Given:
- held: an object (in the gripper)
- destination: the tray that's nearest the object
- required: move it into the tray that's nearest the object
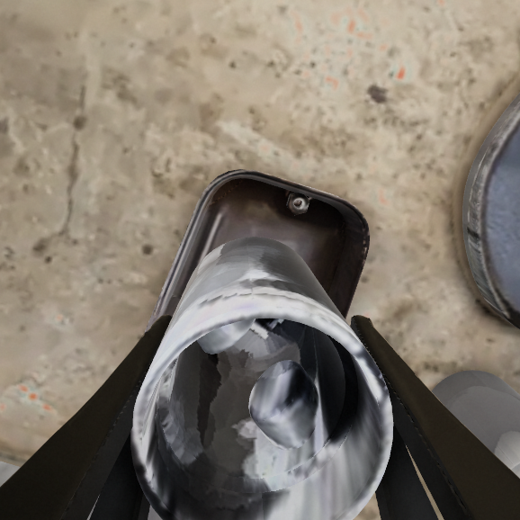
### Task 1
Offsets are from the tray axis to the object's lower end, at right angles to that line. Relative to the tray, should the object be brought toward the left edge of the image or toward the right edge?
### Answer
It should be brought toward the left edge.

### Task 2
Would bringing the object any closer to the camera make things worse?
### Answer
Yes
